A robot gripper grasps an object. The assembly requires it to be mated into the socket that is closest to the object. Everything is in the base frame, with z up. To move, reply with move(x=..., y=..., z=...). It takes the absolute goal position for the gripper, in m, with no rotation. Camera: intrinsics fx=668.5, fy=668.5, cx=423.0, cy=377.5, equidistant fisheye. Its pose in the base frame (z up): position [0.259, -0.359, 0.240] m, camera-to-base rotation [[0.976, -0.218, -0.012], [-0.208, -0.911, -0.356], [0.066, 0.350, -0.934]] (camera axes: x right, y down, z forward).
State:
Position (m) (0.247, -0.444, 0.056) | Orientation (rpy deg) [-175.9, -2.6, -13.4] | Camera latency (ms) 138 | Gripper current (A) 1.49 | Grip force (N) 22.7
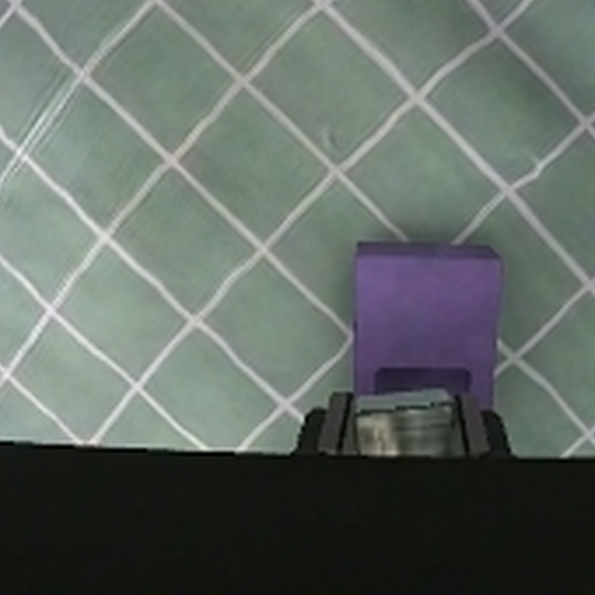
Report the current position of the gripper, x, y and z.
(0.247, -0.444, 0.056)

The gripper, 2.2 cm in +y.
move(x=0.247, y=-0.422, z=0.056)
